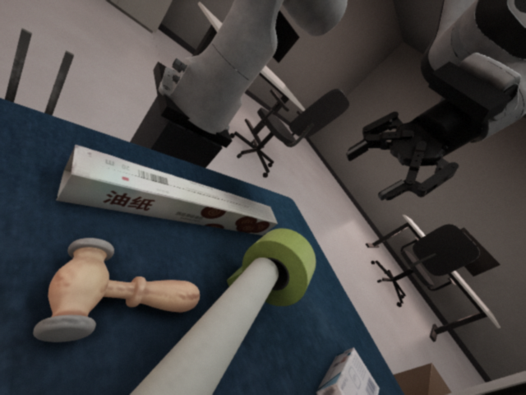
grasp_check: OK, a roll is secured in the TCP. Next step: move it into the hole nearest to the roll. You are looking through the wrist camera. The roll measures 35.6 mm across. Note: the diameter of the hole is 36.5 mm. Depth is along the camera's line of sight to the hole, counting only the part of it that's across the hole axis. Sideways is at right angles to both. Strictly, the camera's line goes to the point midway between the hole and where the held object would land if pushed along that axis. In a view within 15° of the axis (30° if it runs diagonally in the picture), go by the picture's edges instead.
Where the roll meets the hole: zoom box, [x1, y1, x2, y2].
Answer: [210, 250, 320, 360]
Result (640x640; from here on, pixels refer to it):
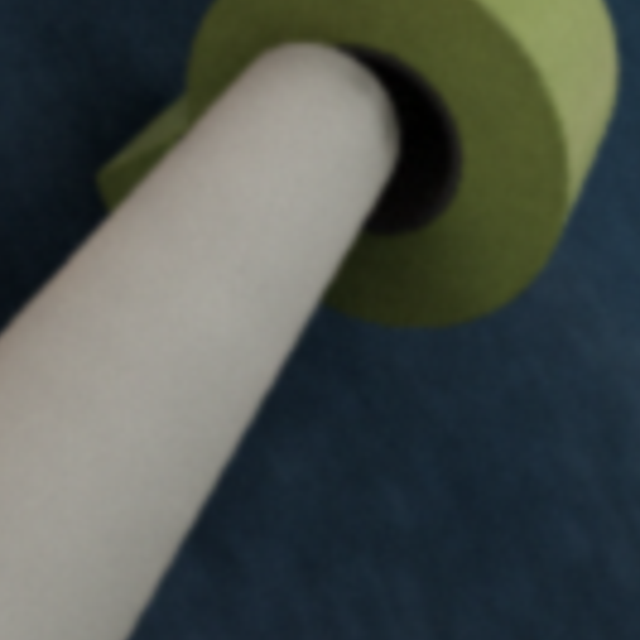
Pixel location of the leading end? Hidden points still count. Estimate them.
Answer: (314, 126)
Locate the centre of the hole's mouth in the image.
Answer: (365, 140)
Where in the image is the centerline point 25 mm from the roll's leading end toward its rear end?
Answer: (270, 185)
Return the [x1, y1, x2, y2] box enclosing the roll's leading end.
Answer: [232, 42, 398, 210]
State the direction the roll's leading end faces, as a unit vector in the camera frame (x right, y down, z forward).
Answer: [0.32, -0.13, 0.94]
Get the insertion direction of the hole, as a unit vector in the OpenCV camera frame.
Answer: [0.40, -0.18, 0.90]
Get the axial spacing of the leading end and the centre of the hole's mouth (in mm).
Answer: 3 mm
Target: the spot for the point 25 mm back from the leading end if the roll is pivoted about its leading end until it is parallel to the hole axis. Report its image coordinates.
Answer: (260, 190)
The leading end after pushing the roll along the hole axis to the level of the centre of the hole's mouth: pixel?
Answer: (320, 119)
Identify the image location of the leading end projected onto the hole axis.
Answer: (359, 147)
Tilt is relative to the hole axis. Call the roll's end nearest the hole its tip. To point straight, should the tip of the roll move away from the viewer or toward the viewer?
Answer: toward
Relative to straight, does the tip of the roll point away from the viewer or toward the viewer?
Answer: away
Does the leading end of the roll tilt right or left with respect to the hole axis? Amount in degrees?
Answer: left, 2°
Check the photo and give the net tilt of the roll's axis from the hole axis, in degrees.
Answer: 6°
